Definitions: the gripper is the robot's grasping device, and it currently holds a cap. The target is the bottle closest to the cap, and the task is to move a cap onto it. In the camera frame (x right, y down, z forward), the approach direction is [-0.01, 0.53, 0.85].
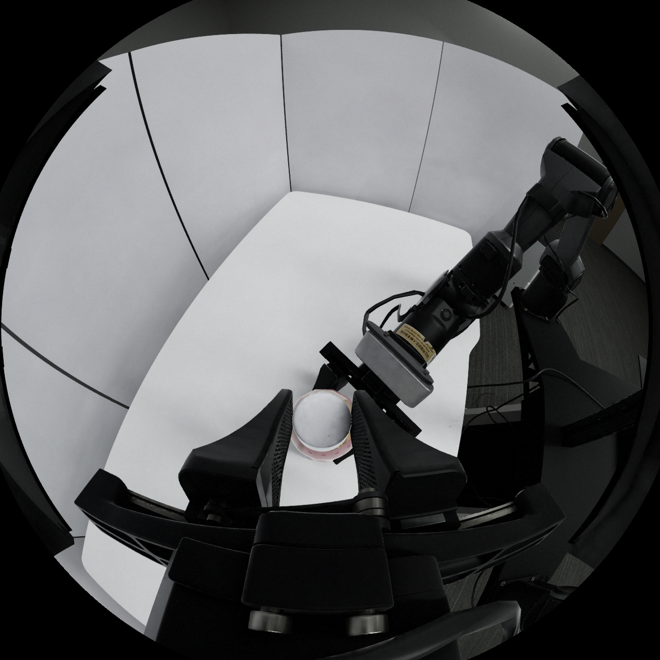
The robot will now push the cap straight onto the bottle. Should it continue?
Not yet. Tilt the cap's upper end 5° toward the bottom of the picture, pivoting on its leading end. Move the cap 15 mm toward the top of the picture. Then push it straight on.
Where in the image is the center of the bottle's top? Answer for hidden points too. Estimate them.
(322, 408)
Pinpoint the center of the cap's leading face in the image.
(322, 424)
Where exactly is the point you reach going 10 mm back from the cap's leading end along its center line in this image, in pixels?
(322, 420)
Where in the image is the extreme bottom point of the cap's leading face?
(321, 451)
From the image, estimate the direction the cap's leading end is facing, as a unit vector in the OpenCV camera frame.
[-0.02, 0.60, 0.80]
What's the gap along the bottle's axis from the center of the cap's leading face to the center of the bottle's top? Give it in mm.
Unclear when looking along the axis: roughly 13 to 30 mm. A side view would settle it.
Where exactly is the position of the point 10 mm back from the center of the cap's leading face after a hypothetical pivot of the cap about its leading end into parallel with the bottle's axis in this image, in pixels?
(321, 421)
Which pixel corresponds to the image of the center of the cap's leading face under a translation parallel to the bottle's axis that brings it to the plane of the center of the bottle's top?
(322, 430)
